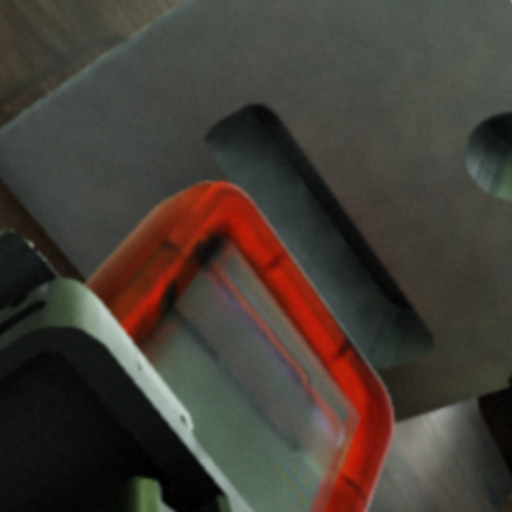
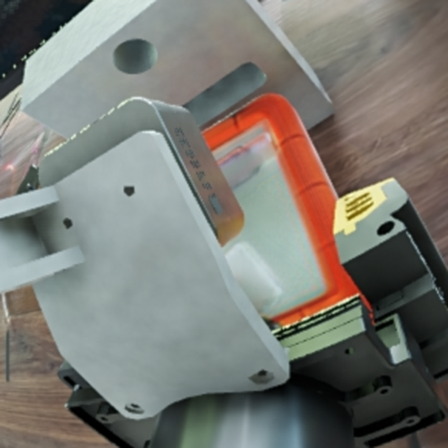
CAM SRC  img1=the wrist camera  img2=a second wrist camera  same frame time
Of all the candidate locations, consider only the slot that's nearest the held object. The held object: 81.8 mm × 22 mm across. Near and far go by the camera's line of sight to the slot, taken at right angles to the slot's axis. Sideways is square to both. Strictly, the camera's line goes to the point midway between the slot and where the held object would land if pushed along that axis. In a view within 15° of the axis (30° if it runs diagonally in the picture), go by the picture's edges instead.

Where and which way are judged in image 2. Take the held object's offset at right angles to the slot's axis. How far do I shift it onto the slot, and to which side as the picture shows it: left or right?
8.1 mm to the left
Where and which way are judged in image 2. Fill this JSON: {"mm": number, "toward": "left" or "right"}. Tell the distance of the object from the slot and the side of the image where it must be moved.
{"mm": 8.1, "toward": "left"}
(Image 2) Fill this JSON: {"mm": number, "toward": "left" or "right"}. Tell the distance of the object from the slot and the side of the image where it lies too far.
{"mm": 8.1, "toward": "right"}
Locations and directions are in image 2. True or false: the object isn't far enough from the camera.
False
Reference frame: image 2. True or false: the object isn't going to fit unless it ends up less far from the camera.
True
